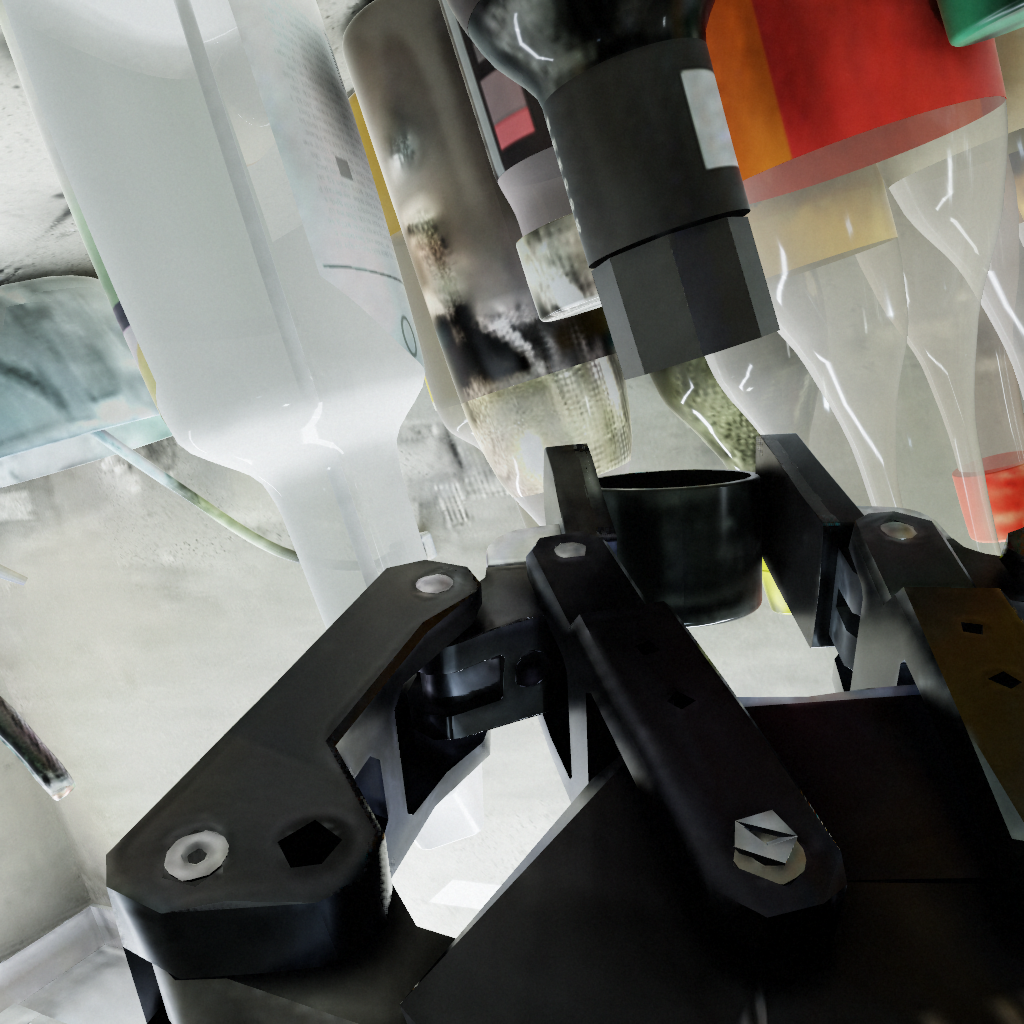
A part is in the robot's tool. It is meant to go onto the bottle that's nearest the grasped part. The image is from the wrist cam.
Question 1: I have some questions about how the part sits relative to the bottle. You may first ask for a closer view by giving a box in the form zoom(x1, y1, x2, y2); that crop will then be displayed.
zoom(360, 240, 860, 740)
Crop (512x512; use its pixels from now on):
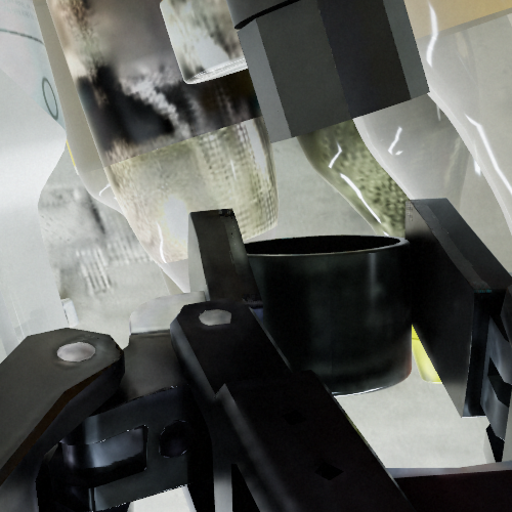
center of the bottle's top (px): (348, 118)
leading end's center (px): (314, 243)
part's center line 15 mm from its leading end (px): (318, 326)
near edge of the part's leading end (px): (314, 255)
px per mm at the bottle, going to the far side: 0.2
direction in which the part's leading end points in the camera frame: [-0.07, -0.99, -0.13]
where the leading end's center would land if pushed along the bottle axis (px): (282, 140)
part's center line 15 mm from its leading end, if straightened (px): (338, 322)
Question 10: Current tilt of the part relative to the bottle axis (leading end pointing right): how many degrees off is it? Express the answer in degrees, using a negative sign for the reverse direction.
14
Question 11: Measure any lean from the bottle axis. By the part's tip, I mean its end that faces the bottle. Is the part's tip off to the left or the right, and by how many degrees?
The right, 14°
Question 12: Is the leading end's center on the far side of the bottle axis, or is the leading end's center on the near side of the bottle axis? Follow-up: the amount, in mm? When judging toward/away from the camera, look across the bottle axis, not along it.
Unclear from this view: somewhere between 16.0 mm to the near side and 4.0 mm to the far side. A closer look or another angle would help.
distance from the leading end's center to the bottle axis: 12.5 mm
